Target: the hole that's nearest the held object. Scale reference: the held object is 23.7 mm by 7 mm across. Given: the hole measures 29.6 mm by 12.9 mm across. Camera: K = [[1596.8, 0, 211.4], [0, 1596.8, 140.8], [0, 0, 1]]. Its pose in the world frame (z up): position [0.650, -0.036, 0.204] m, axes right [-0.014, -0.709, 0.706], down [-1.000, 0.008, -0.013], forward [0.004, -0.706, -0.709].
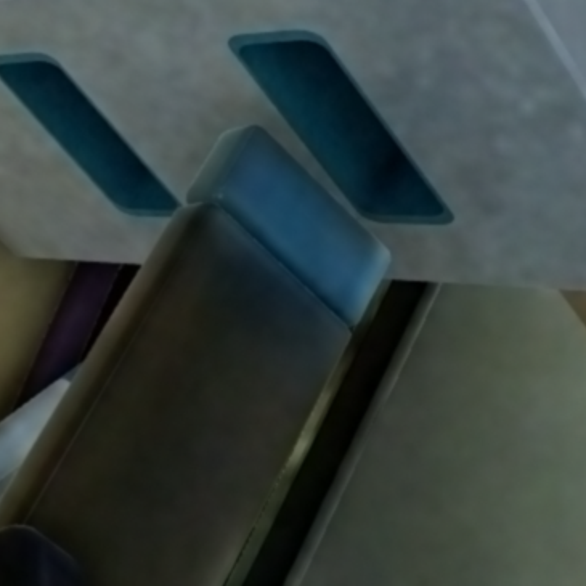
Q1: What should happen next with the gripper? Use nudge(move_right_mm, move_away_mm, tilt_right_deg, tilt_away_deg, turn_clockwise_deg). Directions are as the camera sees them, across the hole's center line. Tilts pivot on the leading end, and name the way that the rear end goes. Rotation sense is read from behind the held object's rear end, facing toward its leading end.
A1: nudge(-0.1, 0.1, 0, 0, 11)
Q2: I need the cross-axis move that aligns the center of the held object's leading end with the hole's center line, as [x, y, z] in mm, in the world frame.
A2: [0.0, 0.0, -0.2]
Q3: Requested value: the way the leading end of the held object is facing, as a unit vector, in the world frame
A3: [0.75, -0.66, 0.00]
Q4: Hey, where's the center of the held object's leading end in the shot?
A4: [311, 190]
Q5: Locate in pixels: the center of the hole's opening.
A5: [343, 132]
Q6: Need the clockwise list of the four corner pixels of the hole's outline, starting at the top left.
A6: [232, 45], [319, 38], [450, 216], [363, 214]
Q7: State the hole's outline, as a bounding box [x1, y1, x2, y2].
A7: [232, 38, 450, 216]
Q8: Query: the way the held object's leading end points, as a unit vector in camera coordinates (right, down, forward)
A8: [0.46, -0.76, 0.47]
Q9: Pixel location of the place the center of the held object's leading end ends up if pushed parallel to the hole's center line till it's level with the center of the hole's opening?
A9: [344, 132]
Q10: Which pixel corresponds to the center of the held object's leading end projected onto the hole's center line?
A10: [310, 190]
